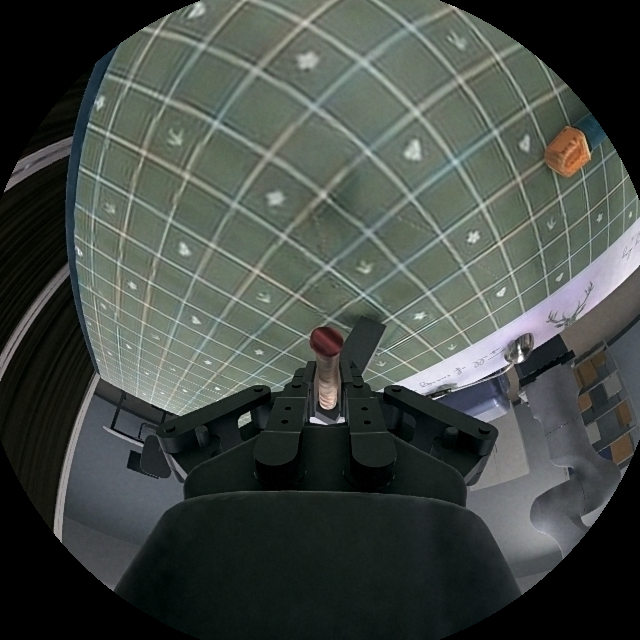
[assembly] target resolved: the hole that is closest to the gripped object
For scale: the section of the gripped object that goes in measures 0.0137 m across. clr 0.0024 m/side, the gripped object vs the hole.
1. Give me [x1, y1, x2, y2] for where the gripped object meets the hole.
[270, 350, 370, 450]
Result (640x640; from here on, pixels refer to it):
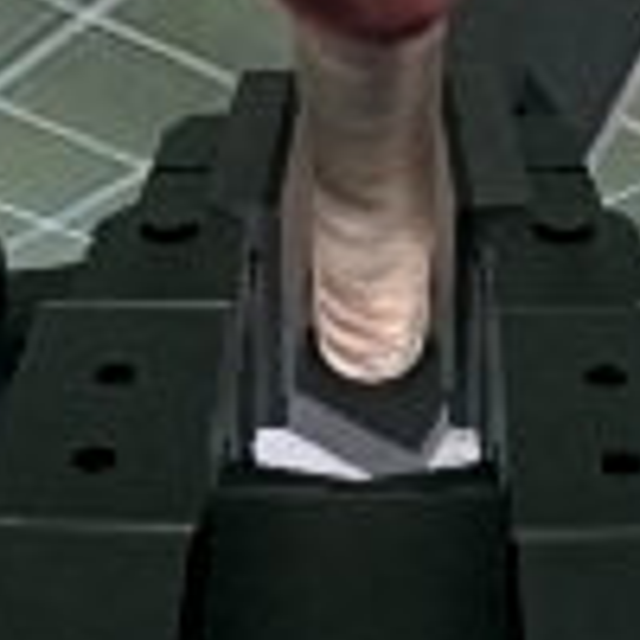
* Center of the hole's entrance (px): [370, 321]
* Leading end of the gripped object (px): [371, 335]
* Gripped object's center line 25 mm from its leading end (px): [371, 245]
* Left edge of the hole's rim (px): [301, 317]
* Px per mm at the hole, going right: 7.5
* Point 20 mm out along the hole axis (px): [373, 260]
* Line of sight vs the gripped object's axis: 24 degrees
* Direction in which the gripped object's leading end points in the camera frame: [0.03, 0.70, 0.71]
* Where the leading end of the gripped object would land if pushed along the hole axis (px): [370, 358]
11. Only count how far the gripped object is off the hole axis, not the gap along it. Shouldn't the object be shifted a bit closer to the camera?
No
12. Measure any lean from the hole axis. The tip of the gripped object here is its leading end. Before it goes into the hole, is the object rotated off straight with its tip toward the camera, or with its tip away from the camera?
It's rotated with its tip toward the camera.
